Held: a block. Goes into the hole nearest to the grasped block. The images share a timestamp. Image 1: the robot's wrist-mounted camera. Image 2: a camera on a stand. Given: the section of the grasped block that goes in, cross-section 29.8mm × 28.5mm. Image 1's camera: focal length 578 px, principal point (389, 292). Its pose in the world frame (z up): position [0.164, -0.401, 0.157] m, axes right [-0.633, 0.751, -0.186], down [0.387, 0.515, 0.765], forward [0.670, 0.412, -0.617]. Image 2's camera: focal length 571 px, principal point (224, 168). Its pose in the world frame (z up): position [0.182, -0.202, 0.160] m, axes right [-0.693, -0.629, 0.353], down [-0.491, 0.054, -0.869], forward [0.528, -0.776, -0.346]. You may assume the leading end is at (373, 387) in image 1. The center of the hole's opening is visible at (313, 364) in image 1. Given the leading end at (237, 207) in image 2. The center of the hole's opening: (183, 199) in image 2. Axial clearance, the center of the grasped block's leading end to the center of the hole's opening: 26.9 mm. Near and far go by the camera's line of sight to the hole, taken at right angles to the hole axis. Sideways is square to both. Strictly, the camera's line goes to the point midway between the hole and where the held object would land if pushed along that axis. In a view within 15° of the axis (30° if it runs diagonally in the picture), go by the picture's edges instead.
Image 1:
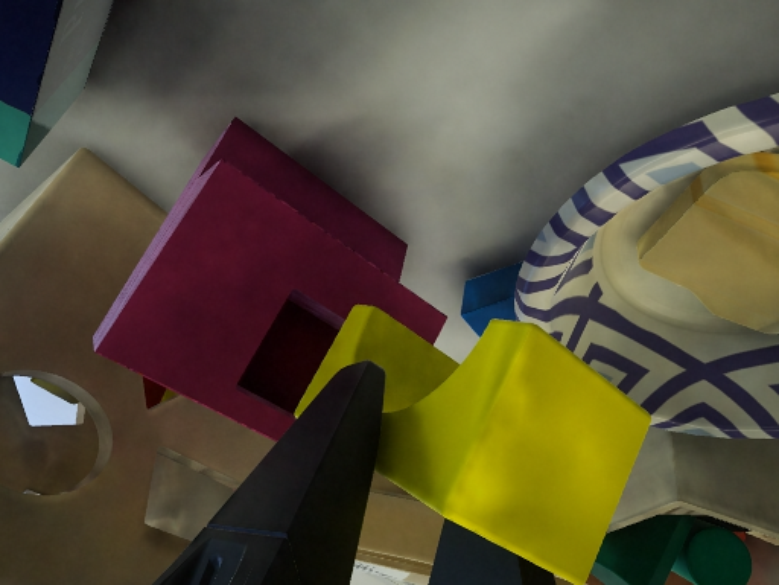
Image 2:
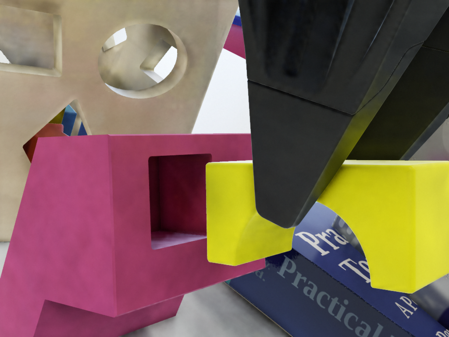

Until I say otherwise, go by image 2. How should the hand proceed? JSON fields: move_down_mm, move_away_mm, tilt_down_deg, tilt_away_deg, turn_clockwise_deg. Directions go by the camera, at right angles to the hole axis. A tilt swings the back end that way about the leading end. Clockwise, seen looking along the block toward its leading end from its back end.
{"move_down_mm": -1.7, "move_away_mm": 4.9, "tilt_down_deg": -1, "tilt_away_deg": 0, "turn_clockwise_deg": -1}
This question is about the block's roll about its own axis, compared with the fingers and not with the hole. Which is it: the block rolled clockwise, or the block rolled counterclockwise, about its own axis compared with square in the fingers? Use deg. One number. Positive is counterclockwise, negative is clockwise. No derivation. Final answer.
0
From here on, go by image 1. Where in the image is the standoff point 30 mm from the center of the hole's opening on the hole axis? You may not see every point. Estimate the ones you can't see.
(359, 383)
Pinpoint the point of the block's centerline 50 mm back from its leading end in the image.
(517, 442)
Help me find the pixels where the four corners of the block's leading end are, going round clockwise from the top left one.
(353, 302), (445, 364), (391, 469), (290, 414)
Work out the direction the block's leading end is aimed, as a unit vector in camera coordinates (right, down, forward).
[-0.47, -0.03, 0.88]
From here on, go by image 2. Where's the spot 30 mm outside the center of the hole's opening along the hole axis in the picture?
(255, 203)
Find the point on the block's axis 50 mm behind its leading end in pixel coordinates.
(396, 220)
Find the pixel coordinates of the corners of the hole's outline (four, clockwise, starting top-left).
(148, 156), (211, 153), (214, 236), (151, 250)
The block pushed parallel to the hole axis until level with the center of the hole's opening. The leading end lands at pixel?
(172, 203)
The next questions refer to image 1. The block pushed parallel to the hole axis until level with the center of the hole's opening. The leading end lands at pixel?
(330, 370)
